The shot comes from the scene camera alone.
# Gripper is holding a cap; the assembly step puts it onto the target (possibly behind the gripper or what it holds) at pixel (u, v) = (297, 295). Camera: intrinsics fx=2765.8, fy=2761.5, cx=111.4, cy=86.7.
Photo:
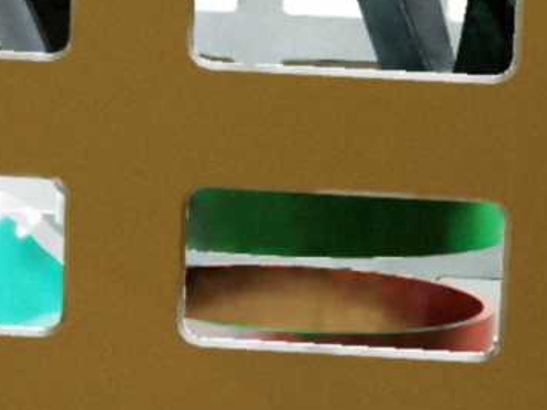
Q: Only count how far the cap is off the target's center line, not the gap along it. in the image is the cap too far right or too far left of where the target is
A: too far left
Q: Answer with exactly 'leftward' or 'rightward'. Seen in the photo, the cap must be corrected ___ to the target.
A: rightward
